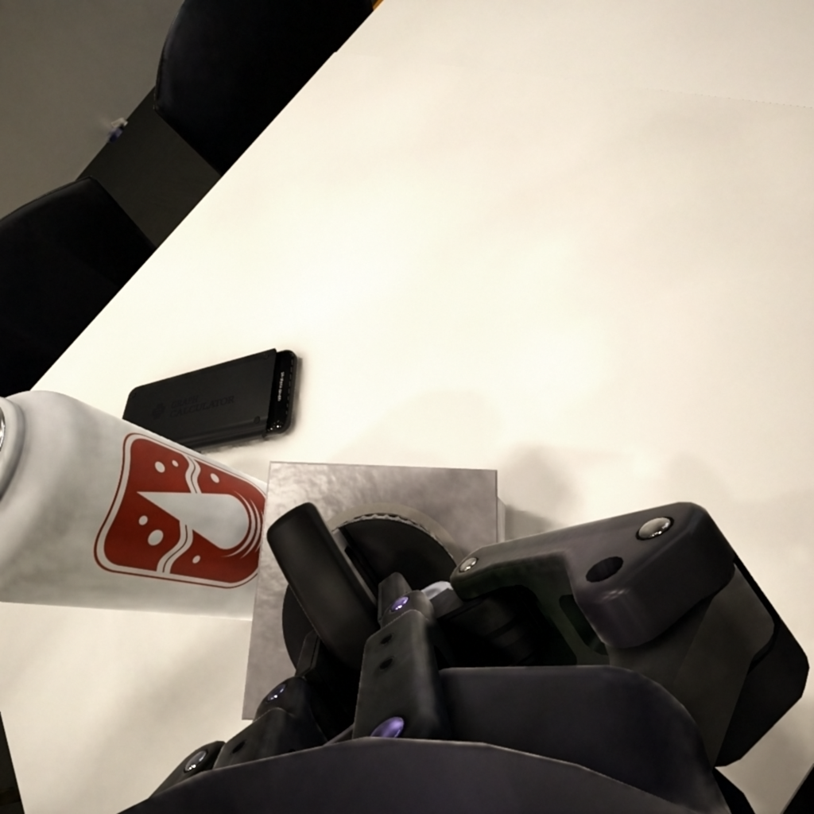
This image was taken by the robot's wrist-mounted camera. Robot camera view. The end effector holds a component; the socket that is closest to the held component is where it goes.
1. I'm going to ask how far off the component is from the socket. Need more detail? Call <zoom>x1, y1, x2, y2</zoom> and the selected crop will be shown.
<zoom>200, 440, 530, 770</zoom>
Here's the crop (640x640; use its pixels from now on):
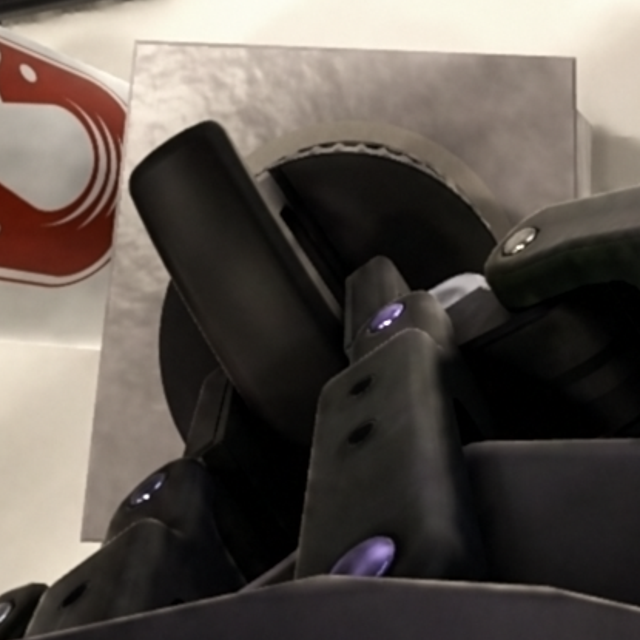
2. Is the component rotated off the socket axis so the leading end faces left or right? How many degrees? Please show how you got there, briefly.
Leading end at (343, 307)
30 mm back along its center line: (341, 350)
If it were straight, that would be at (337, 328)
The difference has a component of 4.5 px right
At about 5.57 px/mm, that's 4.5 / 5.57 = 0.8 mm
Its back end leans asin(0.8 / 30) = 2° that way, so its leading end points left
Answer: left, 2 degrees
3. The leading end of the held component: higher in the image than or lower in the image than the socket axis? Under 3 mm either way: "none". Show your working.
Leading end at (343, 307), socket at (349, 303)
Gap along the axis ≈ 15.3 mm
Pushed straight in, it lands at (346, 298)
Its miss has a component of 4.5 px up in the image
Scale that way ≈ 4.71 px/mm
Offset = 4.5 / 4.71 = 1.0 mm
Answer: none
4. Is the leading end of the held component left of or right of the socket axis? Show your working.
Leading end at (343, 307), socket at (349, 303)
Gap along the axis ≈ 15.3 mm
Pushed straight in, it lands at (346, 298)
Its miss has a component of 3.4 px left
Scale that way ≈ 4.42 px/mm
Offset = 3.4 / 4.42 = 0.8 mm
Answer: left
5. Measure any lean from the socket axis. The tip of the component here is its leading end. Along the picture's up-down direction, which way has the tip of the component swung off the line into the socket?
Upward
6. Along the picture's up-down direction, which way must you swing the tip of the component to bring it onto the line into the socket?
Downward
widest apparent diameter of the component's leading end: 337 px
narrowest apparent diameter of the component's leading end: 320 px
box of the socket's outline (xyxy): [189, 140, 508, 480]
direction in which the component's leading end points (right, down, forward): [-0.05, 0.13, 0.99]
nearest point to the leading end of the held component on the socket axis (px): (347, 312)
